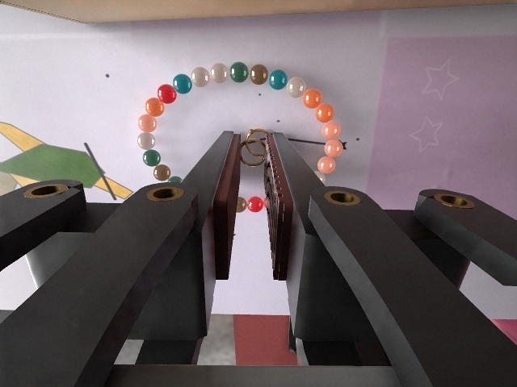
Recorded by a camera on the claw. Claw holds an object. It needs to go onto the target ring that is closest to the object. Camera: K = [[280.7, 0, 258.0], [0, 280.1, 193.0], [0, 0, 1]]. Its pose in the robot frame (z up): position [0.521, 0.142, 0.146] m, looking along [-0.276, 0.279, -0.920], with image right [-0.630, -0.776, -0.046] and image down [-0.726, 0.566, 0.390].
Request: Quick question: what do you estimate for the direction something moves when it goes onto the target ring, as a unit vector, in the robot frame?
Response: [0.00, 0.00, -1.00]
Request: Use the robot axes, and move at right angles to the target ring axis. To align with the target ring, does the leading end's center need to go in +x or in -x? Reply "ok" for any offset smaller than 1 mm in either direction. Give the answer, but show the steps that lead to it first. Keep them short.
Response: Move right ≈ 2.2 mm, along [-0.63, -0.78, 0.00]
Move down in the image ≈ -3.6 mm, along [-0.78, 0.63, 0.00]
x: 2.2 × -0.63 + -3.6 × -0.78 = 1.4 mm
=> +x
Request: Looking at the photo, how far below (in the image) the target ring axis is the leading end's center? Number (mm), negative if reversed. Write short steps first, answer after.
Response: Leading end at (253, 151), target ring at (258, 142)
Gap along the axis ≈ 1.6 mm
Pushed straight on, it lands at (253, 150)
Its miss has a component of 8.0 px down in the image
Scale that way ≈ 2.23 px/mm
Offset = 8.0 / 2.23 = 3.6 mm
=> +3.6
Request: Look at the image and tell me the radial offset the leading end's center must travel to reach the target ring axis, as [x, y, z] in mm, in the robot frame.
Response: [1.4, -3.9, 0.0]
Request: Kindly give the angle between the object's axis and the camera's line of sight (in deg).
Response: 15°
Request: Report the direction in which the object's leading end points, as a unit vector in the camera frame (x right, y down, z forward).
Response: [-0.02, -0.40, 0.92]
